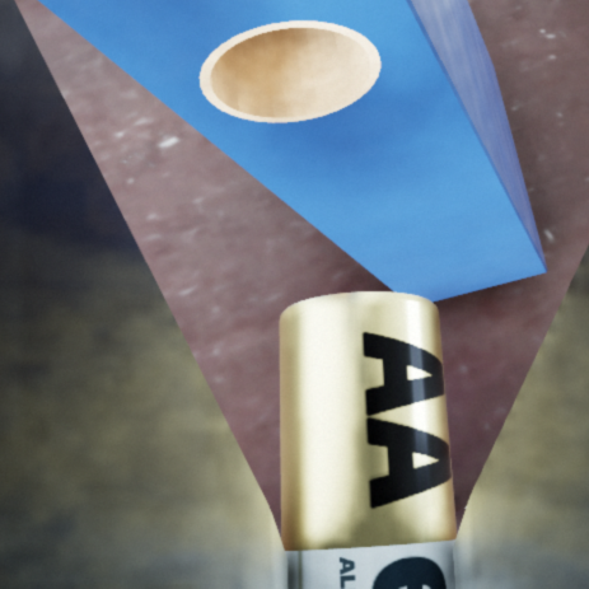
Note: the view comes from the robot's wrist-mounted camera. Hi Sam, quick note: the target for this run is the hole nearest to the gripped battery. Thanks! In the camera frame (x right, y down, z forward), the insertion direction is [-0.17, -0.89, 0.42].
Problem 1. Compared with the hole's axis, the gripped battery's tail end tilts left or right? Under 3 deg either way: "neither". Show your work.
Leading end at (359, 309)
20 mm back along its center line: (370, 561)
If it were straight, that would be at (398, 557)
The difference has a component of 28.6 px left
At about 12.94 px/mm, that's 28.6 / 12.94 = 2.2 mm
Its tail end leans asin(2.2 / 20) = 6° that way, so its leading end points right
So: Left
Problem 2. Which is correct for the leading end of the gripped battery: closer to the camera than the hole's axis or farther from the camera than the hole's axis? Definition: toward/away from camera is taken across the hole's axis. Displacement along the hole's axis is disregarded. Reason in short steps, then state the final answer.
Leading end at (359, 309), hole at (291, 76)
Gap along the axis ≈ 23.7 mm
Pushed straight in, it lands at (322, 81)
Its miss has a component of 8.9 px farther from the camera
Scale that way ≈ 5.57 px/mm
Offset = 8.9 / 5.57 = 1.6 mm
So: Farther
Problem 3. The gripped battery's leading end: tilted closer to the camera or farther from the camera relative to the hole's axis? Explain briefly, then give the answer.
If it were straight, the gripped battery would be seen about 73° from end-on
It's seen about 77° from end-on
Its tail end leans 77 - 73 = 4° farther from the camera, so its leading end points closer to the camera
So: Closer
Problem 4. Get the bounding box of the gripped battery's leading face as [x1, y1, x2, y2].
[279, 289, 437, 327]
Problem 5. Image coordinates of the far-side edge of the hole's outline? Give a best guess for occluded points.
(299, 116)
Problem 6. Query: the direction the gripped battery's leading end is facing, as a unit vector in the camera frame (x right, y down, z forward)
[-0.06, -0.93, 0.37]
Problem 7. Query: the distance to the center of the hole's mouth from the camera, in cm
8.2 cm
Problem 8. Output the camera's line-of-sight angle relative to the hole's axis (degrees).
57
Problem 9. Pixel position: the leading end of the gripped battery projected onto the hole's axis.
(325, 309)
